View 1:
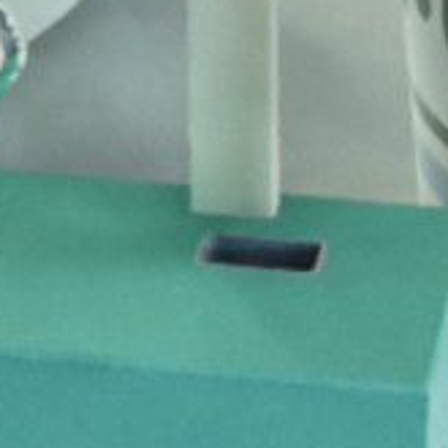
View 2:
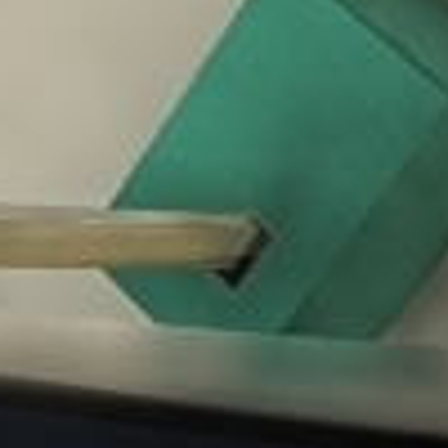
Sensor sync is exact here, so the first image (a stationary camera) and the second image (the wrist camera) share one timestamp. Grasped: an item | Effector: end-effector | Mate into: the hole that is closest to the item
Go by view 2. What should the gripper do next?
Swing the item's tail end 4.9° toward the bottom of the picture and 3.9° to the near side, pivoting on its leading end. Move the item 1.3 mm toward the bottom of the picture and 2.1 mm to the far side. Then guide it straight in.
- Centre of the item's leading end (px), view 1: [233, 206]
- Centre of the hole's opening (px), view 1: [260, 252]
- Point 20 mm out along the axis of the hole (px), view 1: [266, 39]
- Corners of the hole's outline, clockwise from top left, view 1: [208, 233], [322, 243], [313, 272], [198, 262]
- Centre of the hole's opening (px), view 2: [240, 251]
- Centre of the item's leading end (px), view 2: [237, 242]
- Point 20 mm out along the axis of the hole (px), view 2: [161, 264]
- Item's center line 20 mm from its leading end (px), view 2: [146, 241]
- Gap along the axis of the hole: 4.0 mm
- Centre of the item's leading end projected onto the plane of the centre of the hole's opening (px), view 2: [252, 239]
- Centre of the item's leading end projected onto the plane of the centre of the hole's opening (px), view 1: [233, 247]

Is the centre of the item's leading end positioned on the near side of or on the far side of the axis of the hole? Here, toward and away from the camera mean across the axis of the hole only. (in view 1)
Far side
